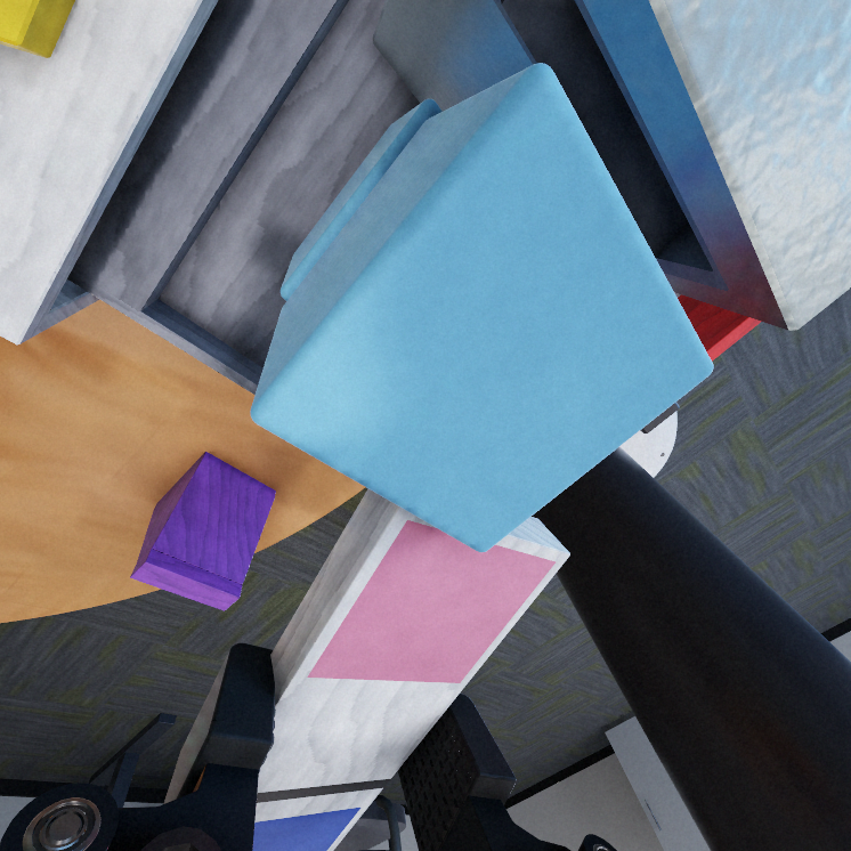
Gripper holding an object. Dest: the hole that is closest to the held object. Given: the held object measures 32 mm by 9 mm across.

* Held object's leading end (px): (483, 511)
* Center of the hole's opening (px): (617, 150)
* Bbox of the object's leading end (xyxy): [382, 462, 572, 554]
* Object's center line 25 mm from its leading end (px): (399, 633)
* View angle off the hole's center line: 66°
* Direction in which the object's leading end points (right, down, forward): [0.50, -0.83, -0.26]
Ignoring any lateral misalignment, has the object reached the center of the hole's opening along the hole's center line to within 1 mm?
No
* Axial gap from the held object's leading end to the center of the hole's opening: 39 mm
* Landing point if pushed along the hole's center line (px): (731, 296)
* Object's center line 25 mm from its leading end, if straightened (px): (374, 607)
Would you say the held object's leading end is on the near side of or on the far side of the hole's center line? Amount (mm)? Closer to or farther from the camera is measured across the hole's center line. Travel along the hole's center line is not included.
7 mm to the far side
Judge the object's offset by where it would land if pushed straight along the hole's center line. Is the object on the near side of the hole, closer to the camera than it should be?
No
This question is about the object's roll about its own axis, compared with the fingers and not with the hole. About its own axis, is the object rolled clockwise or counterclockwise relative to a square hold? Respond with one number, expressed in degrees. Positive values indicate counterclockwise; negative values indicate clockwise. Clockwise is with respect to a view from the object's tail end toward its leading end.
-10
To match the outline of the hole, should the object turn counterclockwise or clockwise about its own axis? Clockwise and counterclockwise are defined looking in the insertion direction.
Counterclockwise
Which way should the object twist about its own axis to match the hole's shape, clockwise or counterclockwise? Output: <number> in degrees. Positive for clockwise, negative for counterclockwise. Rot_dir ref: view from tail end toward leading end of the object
-3
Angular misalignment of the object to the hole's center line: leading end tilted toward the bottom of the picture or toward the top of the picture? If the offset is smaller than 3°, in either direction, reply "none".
Up
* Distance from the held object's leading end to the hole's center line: 21 mm
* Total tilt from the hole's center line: 13°
